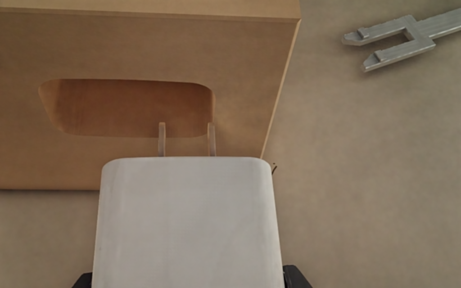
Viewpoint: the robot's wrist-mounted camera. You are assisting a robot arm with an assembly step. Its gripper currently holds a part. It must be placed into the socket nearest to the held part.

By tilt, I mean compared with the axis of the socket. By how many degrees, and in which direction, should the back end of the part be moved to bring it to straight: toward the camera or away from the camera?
2°, away from the camera
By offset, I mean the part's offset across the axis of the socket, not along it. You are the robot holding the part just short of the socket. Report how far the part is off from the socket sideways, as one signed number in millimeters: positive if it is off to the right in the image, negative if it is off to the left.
+14.5 mm
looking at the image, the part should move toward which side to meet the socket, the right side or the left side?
the left side
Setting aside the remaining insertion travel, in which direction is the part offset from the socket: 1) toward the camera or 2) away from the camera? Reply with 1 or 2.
2
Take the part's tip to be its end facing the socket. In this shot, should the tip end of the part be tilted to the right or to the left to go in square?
It should be tilted to the right.
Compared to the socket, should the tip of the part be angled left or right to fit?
Right.
